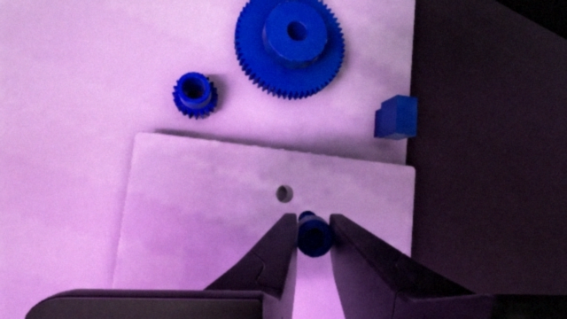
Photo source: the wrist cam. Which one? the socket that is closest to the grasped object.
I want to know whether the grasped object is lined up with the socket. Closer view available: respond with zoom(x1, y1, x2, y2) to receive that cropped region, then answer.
zoom(260, 150, 370, 260)
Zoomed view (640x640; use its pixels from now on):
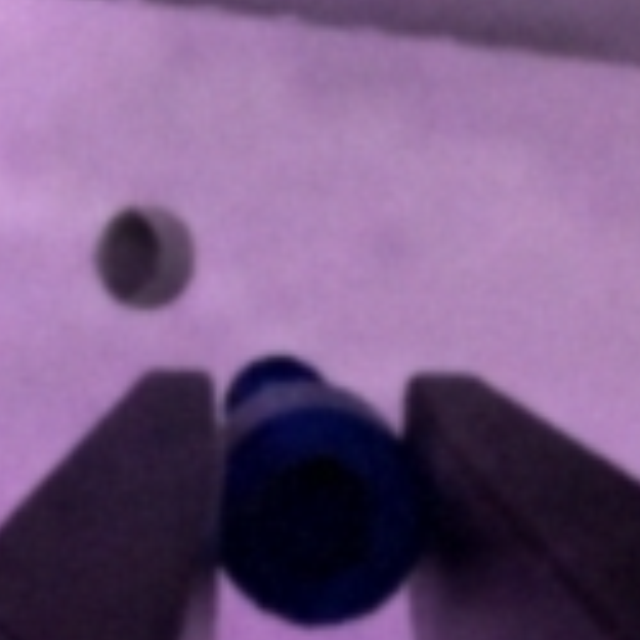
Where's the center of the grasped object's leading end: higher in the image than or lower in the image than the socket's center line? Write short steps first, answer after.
Leading end at (277, 410), socket at (146, 256)
Gap along the axis ≈ 27.4 mm
Pushed straight in, it lands at (188, 375)
Its miss has a component of 119.3 px toward the bottom of the picture
Scale that way ≈ 11.44 px/mm
Offset = 119.3 / 11.44 = 10.4 mm
So: lower
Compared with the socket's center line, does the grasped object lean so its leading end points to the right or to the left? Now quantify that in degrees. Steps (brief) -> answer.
Leading end at (277, 410)
20 mm back along its center line: (302, 478)
If it were straight, that would be at (370, 446)
The difference has a component of 65.6 px to the left
At about 15.23 px/mm, that's 65.6 / 15.23 = 4.3 mm
Its rear end leans asin(4.3 / 20) = 12° that way, so its leading end points to the right
So: right, 12 deg
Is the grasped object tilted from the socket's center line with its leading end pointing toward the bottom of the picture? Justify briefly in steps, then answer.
Leading end at (277, 410)
20 mm back along its center line: (302, 478)
If it were straight, that would be at (370, 446)
The difference has a component of 31.8 px toward the bottom of the picture
At about 16.35 px/mm, that's 31.8 / 16.35 = 1.9 mm
Its rear end leans asin(1.9 / 20) = 5° that way, so its leading end points toward the top of the picture
So: no
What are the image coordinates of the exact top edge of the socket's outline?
(146, 205)
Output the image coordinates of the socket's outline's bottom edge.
(146, 308)
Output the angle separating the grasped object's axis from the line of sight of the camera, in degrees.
13 deg
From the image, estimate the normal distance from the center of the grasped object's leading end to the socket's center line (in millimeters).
11.1 mm
